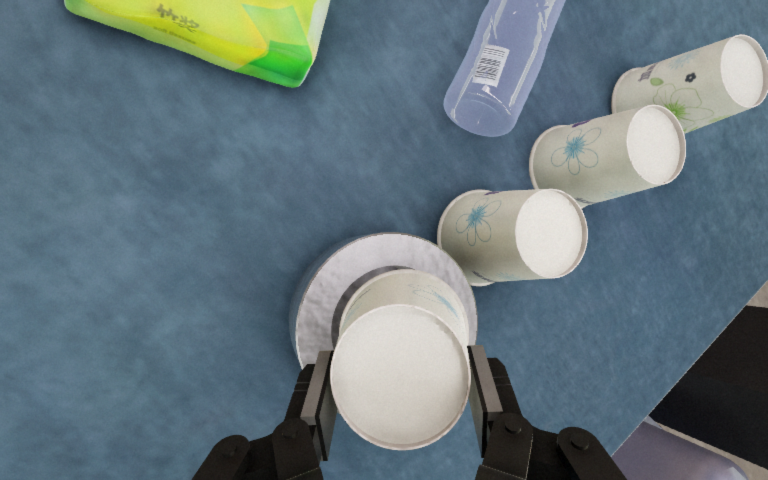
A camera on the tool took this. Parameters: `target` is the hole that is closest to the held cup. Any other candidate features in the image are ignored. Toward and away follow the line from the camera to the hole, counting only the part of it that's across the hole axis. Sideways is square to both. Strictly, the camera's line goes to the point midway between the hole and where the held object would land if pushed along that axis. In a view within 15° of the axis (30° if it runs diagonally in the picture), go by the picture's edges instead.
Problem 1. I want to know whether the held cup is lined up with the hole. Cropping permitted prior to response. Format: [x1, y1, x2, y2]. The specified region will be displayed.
[270, 100, 650, 480]
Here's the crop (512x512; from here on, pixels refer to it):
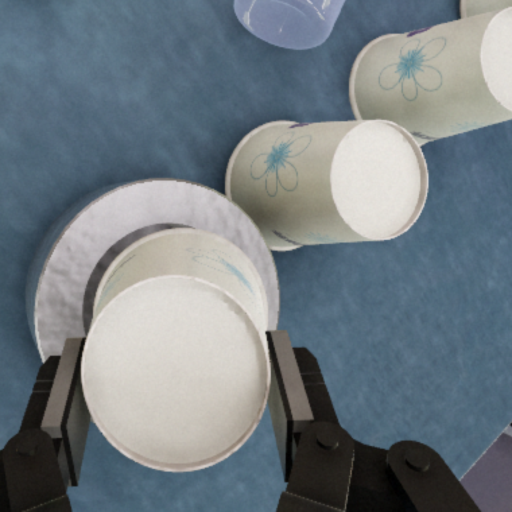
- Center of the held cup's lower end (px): x=182, y=317
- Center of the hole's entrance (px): x=166, y=307
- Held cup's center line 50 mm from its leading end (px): x=180, y=344
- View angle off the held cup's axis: 10°
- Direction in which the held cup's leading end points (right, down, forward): [0.06, 0.05, 1.00]
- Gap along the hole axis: 17.8 mm
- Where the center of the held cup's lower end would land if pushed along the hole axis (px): x=168, y=309

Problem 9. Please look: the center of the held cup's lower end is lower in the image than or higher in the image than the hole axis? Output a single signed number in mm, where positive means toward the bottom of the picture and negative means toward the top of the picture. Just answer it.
0.4

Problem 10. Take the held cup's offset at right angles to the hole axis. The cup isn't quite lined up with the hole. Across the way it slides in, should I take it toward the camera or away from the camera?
toward

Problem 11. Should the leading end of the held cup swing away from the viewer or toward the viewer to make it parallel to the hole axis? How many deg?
Toward, 19°
